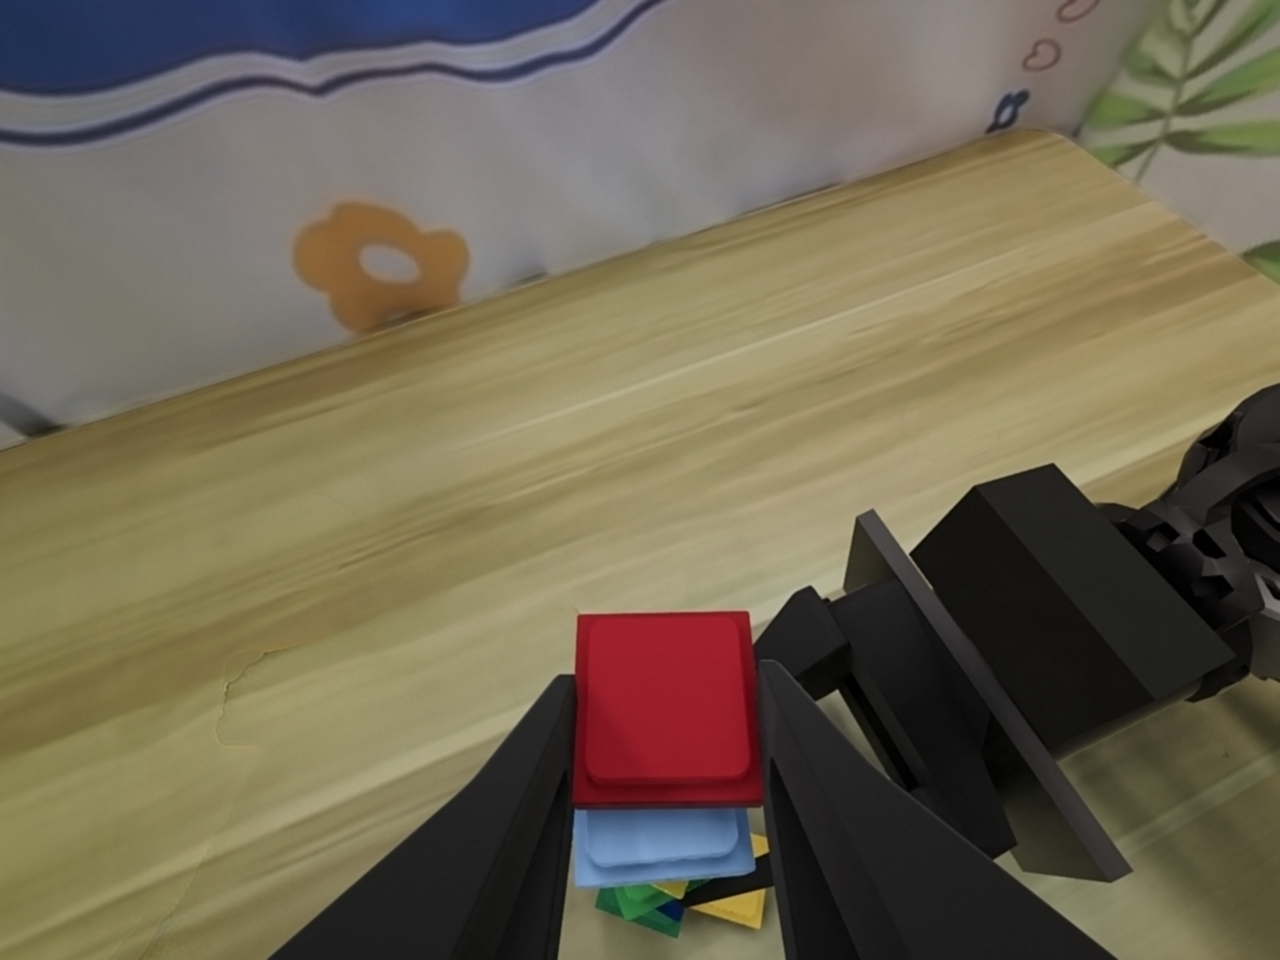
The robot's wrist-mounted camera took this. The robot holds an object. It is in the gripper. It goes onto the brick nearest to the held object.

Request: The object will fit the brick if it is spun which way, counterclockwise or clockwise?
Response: counterclockwise
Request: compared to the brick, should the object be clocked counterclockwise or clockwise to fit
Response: counterclockwise
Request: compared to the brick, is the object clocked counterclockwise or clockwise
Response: clockwise
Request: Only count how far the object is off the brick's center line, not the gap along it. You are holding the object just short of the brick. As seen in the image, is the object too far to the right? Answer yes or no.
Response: Yes
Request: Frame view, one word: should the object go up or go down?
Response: down
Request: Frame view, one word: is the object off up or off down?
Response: up
